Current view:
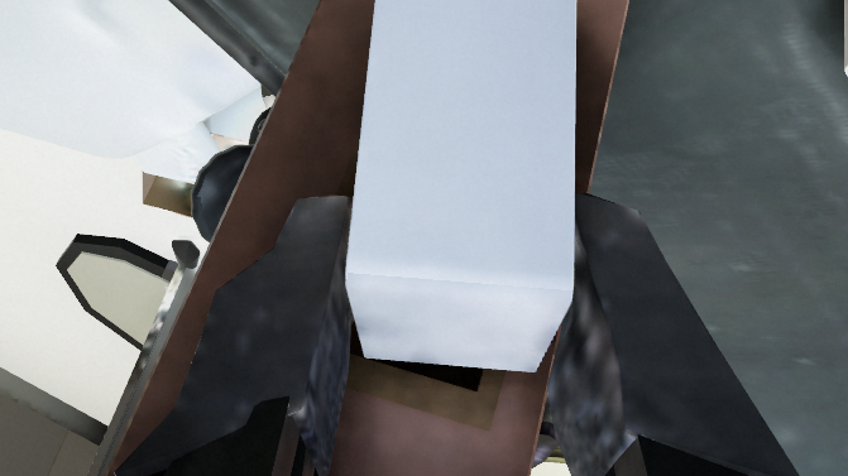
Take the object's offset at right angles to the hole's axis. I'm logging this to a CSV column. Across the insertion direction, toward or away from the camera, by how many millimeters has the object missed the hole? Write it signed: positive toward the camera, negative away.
1
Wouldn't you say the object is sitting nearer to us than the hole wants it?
Yes
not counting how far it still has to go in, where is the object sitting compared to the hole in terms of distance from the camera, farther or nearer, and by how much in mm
nearer, 1 mm
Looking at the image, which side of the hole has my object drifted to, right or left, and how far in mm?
Right, 4 mm
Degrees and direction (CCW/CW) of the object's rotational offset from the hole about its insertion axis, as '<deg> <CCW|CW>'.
11 CCW
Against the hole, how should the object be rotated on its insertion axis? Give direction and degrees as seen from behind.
Clockwise 11°
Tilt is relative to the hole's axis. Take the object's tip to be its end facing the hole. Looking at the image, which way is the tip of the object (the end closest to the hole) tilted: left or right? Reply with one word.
right
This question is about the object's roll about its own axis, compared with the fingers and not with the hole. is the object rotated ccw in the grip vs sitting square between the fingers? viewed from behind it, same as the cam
no
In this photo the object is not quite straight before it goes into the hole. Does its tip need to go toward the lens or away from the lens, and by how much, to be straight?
Toward the lens, 10°
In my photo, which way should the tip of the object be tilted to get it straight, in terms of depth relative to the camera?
Toward the camera
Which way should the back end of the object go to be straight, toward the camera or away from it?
Away from the camera, by 10°.
